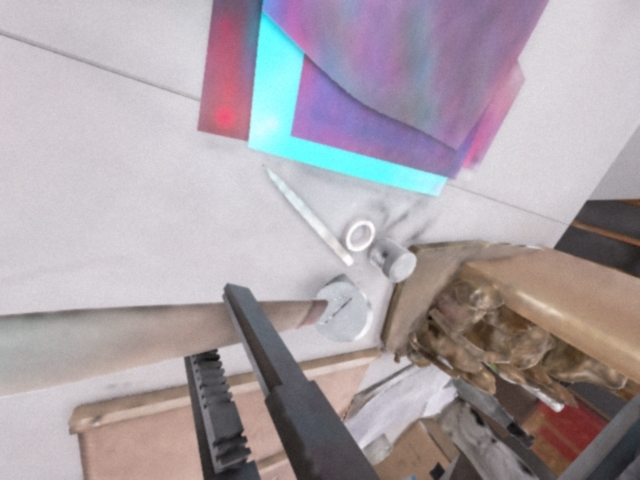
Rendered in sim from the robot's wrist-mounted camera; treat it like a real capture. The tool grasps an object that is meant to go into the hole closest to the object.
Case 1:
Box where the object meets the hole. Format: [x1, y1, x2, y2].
[250, 230, 390, 370]
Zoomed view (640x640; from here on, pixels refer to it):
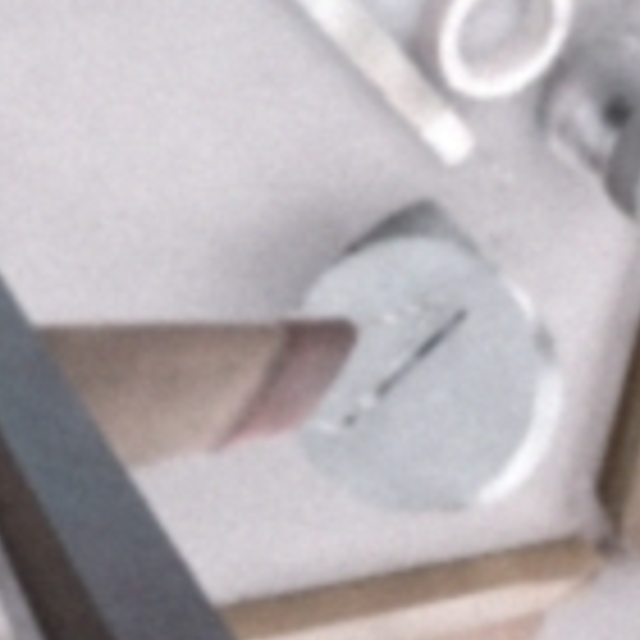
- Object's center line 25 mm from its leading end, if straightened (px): (364, 352)
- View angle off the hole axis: 17°
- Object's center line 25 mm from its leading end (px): (356, 368)
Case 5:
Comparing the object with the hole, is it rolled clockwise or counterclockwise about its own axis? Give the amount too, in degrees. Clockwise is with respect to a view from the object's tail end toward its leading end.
8° counterclockwise
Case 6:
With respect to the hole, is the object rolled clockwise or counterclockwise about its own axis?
Counterclockwise
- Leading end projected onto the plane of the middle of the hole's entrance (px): (417, 370)
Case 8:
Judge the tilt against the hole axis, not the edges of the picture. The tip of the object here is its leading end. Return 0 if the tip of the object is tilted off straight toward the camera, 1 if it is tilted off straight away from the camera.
0
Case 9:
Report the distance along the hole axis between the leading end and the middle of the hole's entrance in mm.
Hard to tell from this far: about 11 to 41 mm. A closer look would settle it.
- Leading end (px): (396, 363)
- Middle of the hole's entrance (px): (404, 368)
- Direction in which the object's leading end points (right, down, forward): [0.42, 0.22, 0.88]
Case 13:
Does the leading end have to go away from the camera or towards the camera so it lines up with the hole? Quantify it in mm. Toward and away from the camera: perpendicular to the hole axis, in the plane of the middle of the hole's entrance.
3.4 mm away
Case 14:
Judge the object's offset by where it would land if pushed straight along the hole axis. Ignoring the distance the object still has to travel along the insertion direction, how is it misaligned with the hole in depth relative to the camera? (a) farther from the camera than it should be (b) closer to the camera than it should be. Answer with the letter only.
b
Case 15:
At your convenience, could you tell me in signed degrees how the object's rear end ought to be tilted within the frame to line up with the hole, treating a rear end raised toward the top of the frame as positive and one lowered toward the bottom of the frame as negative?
+9°
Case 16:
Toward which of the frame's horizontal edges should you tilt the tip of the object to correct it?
Toward the bottom edge
